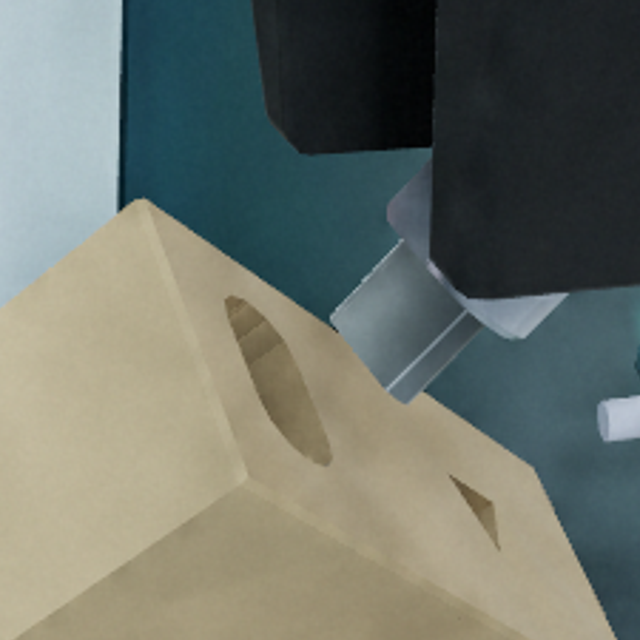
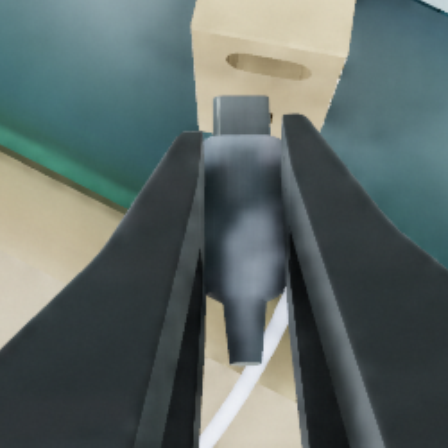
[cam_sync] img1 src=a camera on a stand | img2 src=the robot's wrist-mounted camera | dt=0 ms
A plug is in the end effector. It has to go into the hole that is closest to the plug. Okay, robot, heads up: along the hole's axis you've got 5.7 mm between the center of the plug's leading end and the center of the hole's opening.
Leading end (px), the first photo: [368, 360]
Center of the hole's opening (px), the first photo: [278, 379]
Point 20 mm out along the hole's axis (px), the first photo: [565, 175]
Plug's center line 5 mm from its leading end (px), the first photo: [429, 296]
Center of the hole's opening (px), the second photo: [268, 66]
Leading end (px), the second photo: [241, 98]
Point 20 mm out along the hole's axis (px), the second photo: [243, 202]
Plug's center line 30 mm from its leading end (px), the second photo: [245, 324]
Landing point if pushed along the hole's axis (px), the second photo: [248, 61]
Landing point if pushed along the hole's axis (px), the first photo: [289, 414]
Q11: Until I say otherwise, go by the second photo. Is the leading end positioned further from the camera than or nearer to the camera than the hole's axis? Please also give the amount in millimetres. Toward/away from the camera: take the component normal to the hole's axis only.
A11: 0 mm
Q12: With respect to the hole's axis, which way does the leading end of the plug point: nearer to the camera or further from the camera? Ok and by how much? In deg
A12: Further, 5 degrees
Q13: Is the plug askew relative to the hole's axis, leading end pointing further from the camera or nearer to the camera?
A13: Further
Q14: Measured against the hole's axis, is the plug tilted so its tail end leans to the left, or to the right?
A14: Right
